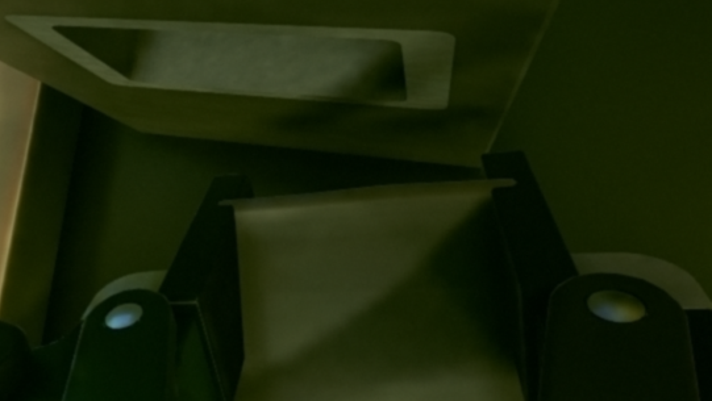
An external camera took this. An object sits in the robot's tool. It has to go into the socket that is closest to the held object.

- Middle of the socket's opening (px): (236, 65)
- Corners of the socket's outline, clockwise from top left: (46, 25), (400, 39), (408, 102), (132, 81)
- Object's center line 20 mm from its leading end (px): (373, 305)
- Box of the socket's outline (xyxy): [46, 25, 408, 102]
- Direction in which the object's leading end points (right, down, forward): [-0.04, -0.99, 0.15]
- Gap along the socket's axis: 15.7 mm
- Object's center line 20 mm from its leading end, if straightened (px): (350, 304)
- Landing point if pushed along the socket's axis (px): (374, 103)
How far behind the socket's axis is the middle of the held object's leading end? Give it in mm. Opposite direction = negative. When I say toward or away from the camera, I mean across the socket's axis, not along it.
13.7
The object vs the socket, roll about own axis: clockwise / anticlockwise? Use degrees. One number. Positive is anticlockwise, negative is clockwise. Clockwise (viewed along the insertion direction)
0
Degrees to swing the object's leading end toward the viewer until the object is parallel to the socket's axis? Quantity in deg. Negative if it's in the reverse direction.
-3
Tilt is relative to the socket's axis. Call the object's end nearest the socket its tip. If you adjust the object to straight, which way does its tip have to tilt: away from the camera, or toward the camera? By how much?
Away from the camera, 3 degrees
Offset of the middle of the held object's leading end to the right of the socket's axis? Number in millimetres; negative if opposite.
24.3
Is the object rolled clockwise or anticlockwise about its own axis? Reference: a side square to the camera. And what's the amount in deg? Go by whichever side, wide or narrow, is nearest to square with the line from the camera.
5° anticlockwise
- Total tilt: 12°
